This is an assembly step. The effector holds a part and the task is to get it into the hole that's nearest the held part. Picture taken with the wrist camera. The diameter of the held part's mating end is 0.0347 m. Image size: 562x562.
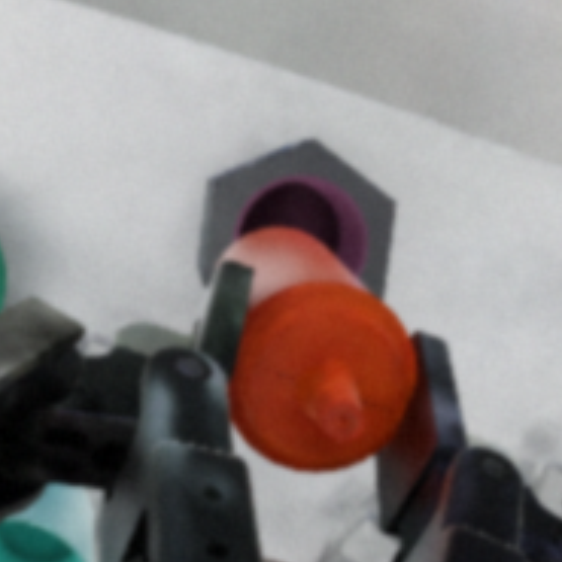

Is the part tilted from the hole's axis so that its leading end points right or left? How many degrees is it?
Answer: Right, 1.2°
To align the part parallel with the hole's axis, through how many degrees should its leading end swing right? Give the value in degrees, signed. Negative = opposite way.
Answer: -1.2
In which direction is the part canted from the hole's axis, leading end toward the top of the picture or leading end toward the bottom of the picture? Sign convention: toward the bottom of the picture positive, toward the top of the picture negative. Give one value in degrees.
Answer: -3.5
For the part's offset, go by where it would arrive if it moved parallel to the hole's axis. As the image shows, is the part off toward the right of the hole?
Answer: No
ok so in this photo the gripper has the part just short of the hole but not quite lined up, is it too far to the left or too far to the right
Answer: too far to the left
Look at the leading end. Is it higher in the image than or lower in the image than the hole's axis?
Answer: Lower
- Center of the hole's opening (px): [301, 243]
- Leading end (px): [277, 292]
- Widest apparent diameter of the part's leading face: 132 px
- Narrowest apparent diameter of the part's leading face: 129 px
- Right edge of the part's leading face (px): [342, 291]
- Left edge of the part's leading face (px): [210, 293]
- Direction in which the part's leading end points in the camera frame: [-0.11, -0.12, 0.99]
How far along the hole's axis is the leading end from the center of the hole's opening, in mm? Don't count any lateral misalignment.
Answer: Can't tell exactly when looking along the axis: about 17 to 45 mm. A look from the side would settle it.
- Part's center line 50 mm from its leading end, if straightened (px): [303, 321]
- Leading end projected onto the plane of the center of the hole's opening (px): [266, 280]
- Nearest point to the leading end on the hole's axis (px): [315, 251]
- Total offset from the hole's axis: 15 mm
